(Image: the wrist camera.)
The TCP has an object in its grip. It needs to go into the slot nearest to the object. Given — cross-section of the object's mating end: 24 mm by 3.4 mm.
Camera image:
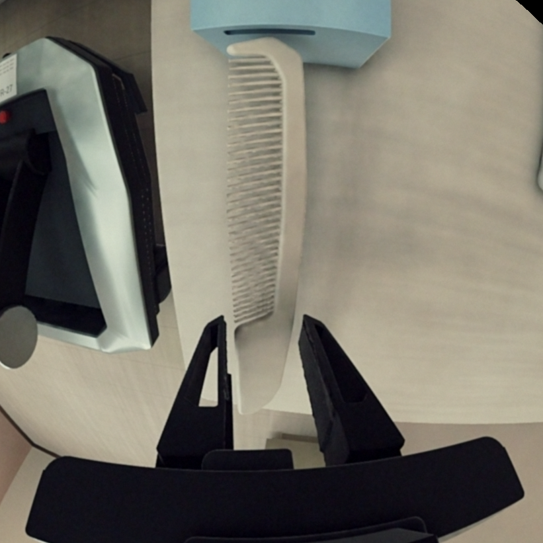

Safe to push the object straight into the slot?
Not yet. Turn the object 32° anticlockwise, as seen from its rear end. Then guide it straight in.
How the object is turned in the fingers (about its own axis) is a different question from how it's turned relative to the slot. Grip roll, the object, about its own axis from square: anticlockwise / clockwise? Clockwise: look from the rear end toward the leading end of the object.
clockwise
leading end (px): [268, 37]
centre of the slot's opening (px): [269, 31]
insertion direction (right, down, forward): [0.00, -0.78, -0.63]
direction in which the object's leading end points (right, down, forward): [0.00, -0.77, -0.63]
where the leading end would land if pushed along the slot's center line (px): [268, 30]
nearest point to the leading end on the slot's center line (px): [269, 37]
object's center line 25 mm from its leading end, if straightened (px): [268, 114]
